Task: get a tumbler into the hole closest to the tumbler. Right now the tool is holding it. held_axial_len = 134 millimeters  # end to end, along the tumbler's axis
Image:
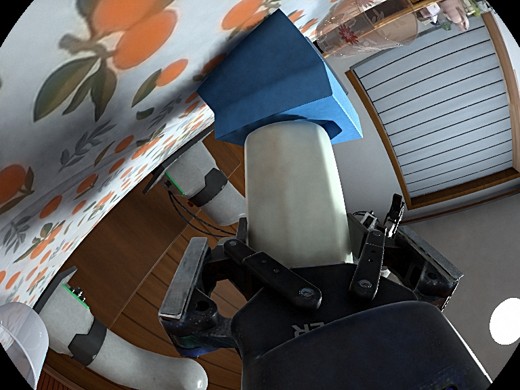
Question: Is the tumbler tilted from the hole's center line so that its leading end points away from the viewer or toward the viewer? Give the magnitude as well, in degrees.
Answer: 0 deg
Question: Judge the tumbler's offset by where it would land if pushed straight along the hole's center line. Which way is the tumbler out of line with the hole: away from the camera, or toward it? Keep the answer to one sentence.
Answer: It is out of line toward the camera.
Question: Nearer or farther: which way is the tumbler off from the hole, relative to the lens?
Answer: Nearer
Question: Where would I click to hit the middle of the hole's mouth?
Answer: (301, 135)
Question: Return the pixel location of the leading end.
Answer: (285, 135)
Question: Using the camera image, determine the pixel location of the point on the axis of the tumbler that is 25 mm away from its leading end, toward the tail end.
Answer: (289, 165)
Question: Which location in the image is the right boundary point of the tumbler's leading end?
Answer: (324, 130)
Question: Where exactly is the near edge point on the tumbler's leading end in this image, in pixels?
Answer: (280, 120)
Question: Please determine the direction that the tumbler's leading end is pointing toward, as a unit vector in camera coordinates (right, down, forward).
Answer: [-0.10, -0.99, 0.07]
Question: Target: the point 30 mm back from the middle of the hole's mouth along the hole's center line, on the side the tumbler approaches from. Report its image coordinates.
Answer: (306, 169)
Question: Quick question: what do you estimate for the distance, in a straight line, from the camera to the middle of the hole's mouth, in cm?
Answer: 18.3 cm
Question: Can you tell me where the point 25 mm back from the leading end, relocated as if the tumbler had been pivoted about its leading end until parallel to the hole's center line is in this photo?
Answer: (288, 165)
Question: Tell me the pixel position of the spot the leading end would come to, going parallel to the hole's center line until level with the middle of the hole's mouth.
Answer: (284, 132)
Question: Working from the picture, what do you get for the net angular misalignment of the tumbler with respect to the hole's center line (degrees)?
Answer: 1
